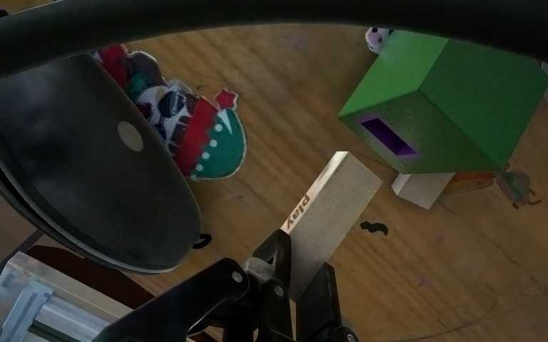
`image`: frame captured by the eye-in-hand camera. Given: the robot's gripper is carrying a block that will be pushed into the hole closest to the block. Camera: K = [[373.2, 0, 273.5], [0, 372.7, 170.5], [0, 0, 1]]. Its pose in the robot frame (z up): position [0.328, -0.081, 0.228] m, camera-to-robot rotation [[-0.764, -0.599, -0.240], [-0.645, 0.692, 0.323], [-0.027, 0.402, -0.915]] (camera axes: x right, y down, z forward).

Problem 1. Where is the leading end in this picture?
(359, 166)
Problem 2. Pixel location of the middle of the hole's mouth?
(388, 137)
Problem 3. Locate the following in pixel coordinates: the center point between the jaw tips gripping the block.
(292, 258)
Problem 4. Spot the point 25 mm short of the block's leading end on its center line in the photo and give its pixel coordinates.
(331, 205)
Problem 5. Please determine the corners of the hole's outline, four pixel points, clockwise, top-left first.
(360, 123), (378, 117), (417, 153), (396, 155)
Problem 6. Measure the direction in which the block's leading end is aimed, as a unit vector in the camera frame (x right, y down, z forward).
[0.60, -0.79, 0.13]
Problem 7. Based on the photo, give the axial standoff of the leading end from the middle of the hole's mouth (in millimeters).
14.7
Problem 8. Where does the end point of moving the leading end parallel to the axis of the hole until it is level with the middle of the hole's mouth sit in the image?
(374, 143)
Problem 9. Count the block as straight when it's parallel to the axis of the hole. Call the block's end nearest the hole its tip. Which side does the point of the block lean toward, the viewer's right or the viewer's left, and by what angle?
The viewer's right, 3.0°
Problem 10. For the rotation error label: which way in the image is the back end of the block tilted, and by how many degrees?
Left, 3.0°
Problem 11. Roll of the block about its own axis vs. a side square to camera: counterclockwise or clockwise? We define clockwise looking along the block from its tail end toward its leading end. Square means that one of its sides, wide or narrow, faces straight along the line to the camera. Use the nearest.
Clockwise
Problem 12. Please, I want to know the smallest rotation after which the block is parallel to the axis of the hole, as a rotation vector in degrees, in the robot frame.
[5, 0, 1]
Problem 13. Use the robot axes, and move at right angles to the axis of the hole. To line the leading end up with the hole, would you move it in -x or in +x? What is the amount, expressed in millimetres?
2.2 mm +x
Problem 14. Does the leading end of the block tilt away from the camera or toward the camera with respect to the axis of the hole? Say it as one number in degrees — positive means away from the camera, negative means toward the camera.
-4.5
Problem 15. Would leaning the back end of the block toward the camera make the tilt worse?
No
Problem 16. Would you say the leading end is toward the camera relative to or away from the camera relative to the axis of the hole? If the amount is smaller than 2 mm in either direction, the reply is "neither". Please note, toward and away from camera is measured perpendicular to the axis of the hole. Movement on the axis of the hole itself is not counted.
Away
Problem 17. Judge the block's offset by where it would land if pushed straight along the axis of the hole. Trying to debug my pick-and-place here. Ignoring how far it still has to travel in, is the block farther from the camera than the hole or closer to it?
Farther
